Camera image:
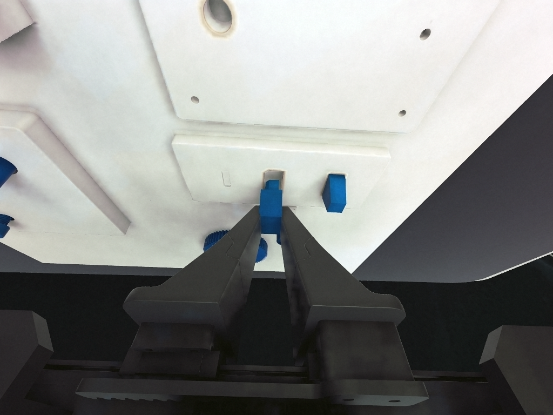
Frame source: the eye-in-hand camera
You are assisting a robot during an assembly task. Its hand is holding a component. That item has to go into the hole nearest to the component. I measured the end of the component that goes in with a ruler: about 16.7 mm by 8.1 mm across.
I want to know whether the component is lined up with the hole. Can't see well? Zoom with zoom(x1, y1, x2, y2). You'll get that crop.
zoom(220, 140, 320, 240)
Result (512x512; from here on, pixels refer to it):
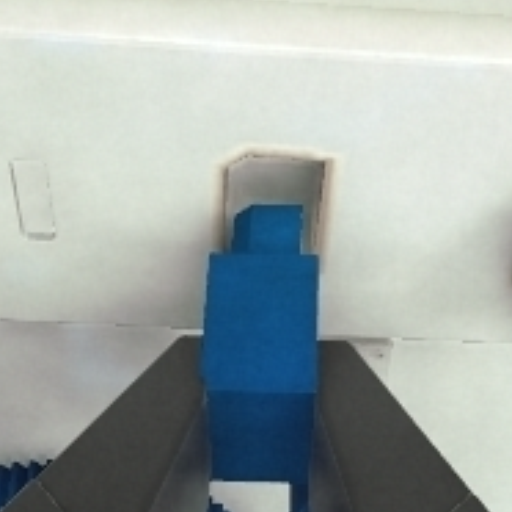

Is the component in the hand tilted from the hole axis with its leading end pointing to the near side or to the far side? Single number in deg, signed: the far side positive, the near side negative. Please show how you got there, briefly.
If it were straight, the component would be seen about 51° from end-on
It's seen about 53° from end-on
Its rear end leans 53 - 51 = 2° to the far side, so its leading end points to the near side
Answer: -2

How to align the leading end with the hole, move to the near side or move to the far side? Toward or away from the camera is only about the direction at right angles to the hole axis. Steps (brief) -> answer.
Leading end at (268, 248), hole at (271, 216)
Gap along the axis ≈ 2.5 mm
Pushed straight in, it lands at (269, 232)
Its miss has a component of 15.6 px to the far side
Scale that way ≈ 5.41 px/mm
Offset = 15.6 / 5.41 = 2.9 mm
Answer: near side

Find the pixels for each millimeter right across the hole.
8.4

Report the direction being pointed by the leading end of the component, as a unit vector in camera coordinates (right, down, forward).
[0.03, -0.85, 0.53]
